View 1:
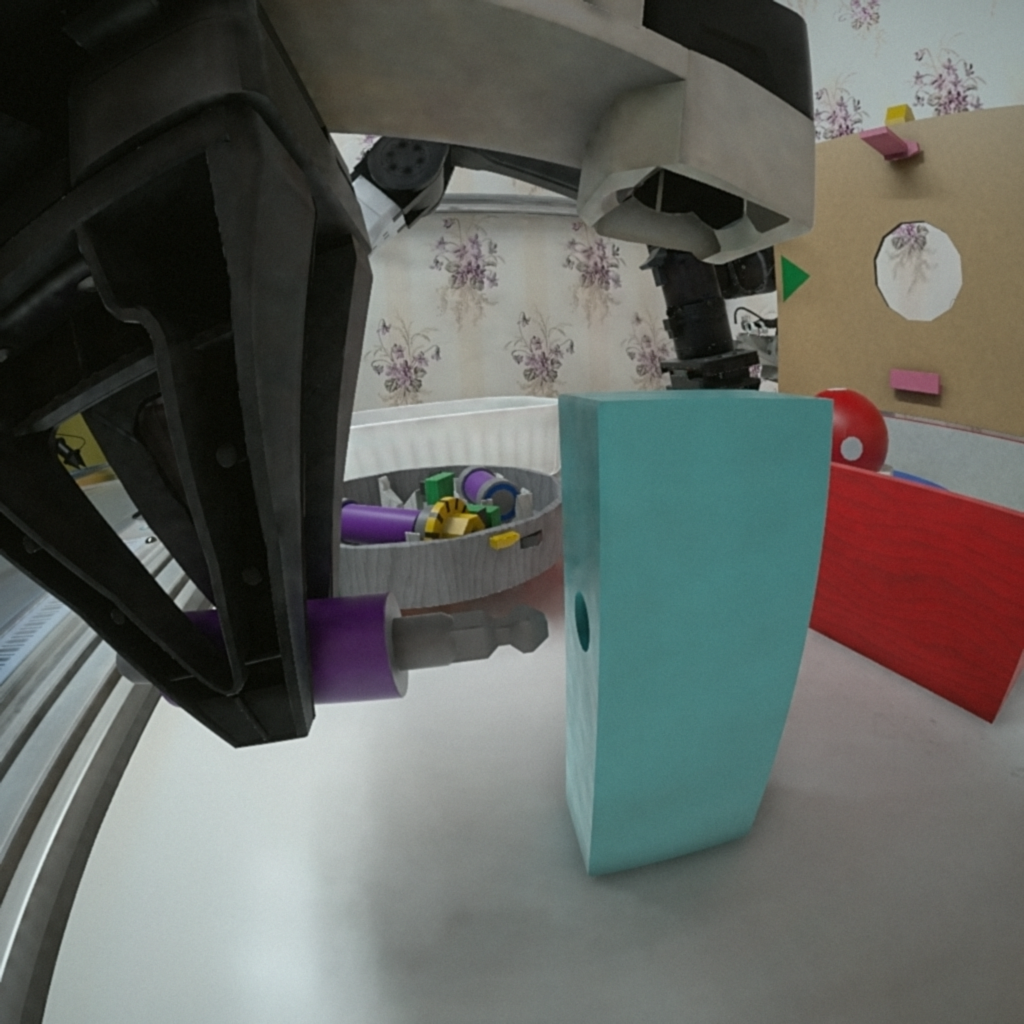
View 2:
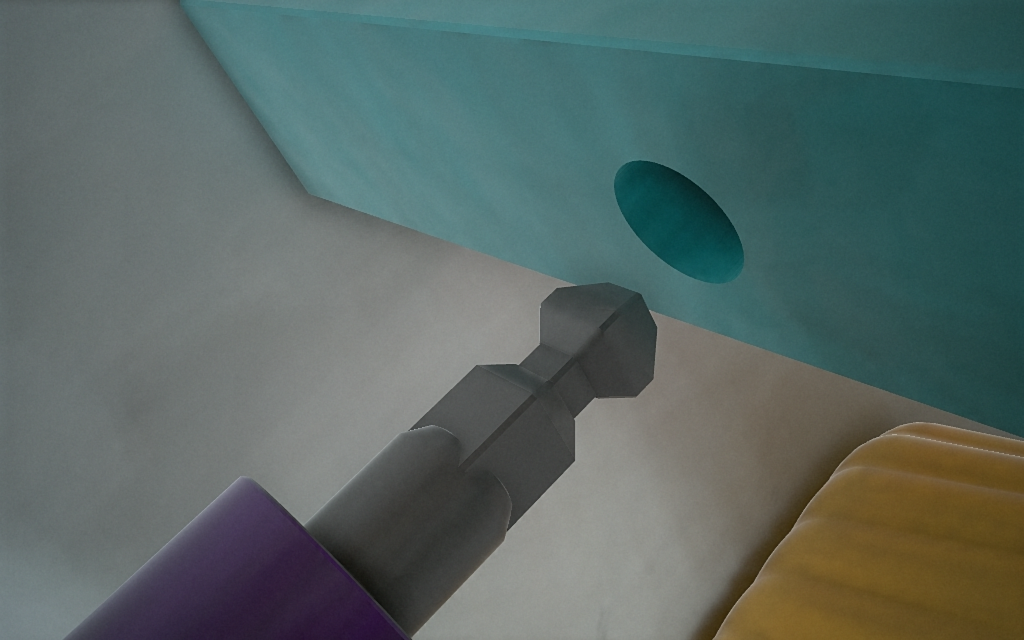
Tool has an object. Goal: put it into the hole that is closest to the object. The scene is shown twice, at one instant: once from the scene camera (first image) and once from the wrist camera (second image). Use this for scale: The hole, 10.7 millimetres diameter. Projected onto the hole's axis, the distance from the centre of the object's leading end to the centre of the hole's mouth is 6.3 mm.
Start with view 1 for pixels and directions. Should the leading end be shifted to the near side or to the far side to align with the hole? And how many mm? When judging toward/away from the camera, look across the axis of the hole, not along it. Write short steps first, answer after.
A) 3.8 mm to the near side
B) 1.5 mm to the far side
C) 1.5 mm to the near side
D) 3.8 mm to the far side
View 1: leading end at (547, 625), hole at (581, 621)
View 2: leading end at (634, 303), hole at (676, 223)
Let g be the gap along the axis, d the offset away from view 1's camera, and s the offset downward in view 1
s ≈ -0.1 mm
In view 1 it looks 5.8 mm out along the axis: 0.98 g + 0.21 d = 5.8
In view 2 it looks 1.5 mm across the axis (right is positive): -0.97 d - 0.23 s = 1.5
Solving: g = 6.2 mm, d = -1.5 mm
So: B
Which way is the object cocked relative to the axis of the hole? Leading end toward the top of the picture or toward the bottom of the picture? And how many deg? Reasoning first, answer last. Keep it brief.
Leading end at (547, 625)
50 mm back along its center line: (262, 656)
If it were straight, that would be at (257, 646)
The difference has a component of 9.5 px toward the bottom of the picture
At about 5.71 px/mm, that's 9.5 / 5.71 = 1.7 mm
Its back end leans asin(1.7 / 50) = 2° that way, so its leading end points toward the top of the picture
So: 2° up
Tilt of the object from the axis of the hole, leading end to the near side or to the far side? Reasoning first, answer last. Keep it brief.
If it were straight, the object would be seen about 82° from end-on
It's seen about 83° from end-on
Its back end leans 83 - 82 = 1° to the far side, so its leading end points to the near side
So: near side
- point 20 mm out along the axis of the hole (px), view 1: (464, 634)
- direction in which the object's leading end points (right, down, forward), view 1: [0.99, -0.13, 0.08]
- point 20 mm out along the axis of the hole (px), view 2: (477, 437)
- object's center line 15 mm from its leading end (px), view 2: (473, 464)
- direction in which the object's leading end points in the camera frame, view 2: [0.69, -0.66, 0.31]
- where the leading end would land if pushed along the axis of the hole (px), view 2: (692, 240)
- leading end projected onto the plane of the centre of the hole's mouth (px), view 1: (583, 620)
